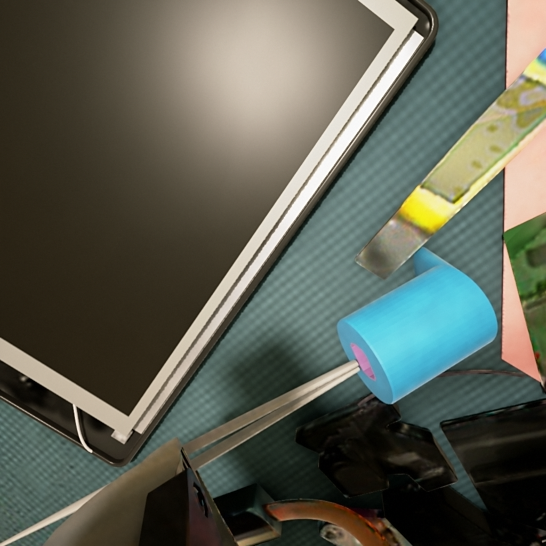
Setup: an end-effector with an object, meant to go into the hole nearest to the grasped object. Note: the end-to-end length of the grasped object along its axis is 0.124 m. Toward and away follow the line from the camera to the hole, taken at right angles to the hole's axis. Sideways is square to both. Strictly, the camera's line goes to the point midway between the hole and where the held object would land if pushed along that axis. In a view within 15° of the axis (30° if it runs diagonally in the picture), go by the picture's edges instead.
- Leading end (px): (357, 364)
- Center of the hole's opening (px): (362, 361)
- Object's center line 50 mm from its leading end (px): (212, 445)
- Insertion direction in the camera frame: [0.87, -0.45, 0.18]
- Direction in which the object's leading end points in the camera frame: [0.89, -0.43, 0.18]
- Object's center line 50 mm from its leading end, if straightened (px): (213, 449)
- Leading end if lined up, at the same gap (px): (360, 362)
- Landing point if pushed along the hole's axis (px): (359, 363)
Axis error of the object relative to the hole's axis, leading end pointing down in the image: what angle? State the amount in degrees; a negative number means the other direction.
1
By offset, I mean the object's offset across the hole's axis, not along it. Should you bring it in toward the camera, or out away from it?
In toward the camera
